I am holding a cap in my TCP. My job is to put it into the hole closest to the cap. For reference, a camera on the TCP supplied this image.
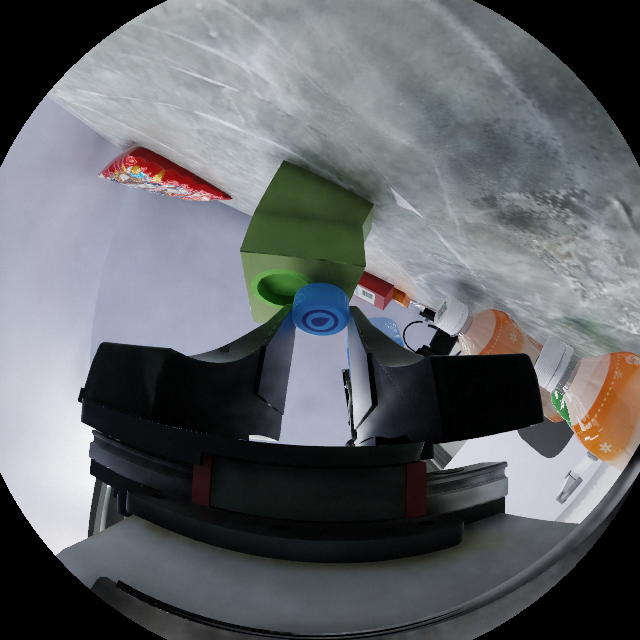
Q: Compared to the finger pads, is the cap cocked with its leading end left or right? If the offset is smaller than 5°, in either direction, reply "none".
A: none
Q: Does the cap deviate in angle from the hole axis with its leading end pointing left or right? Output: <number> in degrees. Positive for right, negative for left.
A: +1
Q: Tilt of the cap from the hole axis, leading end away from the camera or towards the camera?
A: away
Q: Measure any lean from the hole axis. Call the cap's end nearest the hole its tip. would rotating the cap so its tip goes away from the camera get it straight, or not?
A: no
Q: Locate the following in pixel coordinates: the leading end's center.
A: (321, 303)
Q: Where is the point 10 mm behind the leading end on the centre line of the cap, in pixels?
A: (320, 315)
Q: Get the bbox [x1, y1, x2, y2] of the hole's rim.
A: [257, 273, 312, 306]
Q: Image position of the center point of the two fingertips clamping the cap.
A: (321, 302)
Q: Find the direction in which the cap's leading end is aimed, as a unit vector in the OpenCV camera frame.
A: [0.05, -0.78, 0.62]
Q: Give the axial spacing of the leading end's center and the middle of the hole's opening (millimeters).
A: 5.1 mm
